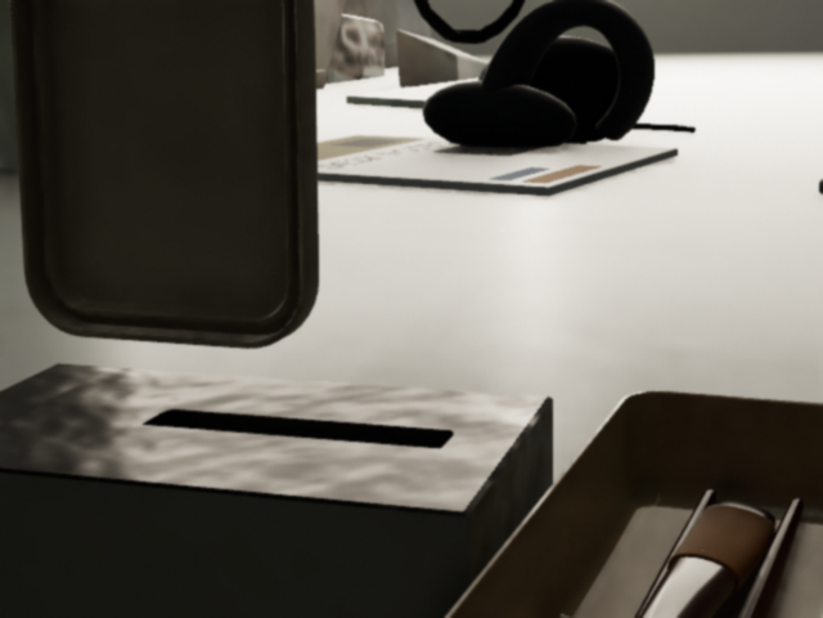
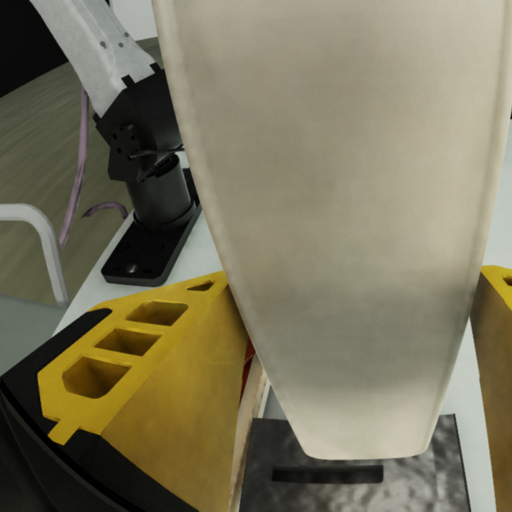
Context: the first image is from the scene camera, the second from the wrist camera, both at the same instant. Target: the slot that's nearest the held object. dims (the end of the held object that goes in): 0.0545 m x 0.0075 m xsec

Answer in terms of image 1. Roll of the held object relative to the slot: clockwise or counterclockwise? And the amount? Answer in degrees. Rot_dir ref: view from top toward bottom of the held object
0°
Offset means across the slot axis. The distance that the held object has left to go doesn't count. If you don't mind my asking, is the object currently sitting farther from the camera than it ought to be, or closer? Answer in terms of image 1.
farther
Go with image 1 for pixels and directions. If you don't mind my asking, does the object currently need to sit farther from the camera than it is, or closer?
closer
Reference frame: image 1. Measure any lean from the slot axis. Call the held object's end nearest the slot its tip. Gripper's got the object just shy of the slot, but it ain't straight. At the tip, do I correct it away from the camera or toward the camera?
Away
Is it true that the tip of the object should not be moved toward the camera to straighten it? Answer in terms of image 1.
Yes
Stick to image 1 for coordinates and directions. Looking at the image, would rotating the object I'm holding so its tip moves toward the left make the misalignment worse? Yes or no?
Yes
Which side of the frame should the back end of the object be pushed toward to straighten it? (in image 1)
Left
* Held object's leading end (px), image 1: (173, 339)
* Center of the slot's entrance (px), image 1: (296, 427)
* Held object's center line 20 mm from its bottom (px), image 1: (169, 227)
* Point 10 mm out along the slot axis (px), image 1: (294, 373)
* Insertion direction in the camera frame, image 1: [0.02, 0.97, 0.23]
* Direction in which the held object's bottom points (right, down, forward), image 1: [0.00, 0.98, 0.17]
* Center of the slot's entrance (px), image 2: (324, 474)
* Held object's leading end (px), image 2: (365, 453)
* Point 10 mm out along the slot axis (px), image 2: (322, 468)
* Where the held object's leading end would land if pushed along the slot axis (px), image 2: (366, 463)
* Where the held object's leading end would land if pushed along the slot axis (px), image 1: (178, 429)
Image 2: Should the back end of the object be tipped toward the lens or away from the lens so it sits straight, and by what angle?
Away from the lens, 3°
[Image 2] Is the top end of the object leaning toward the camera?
Yes
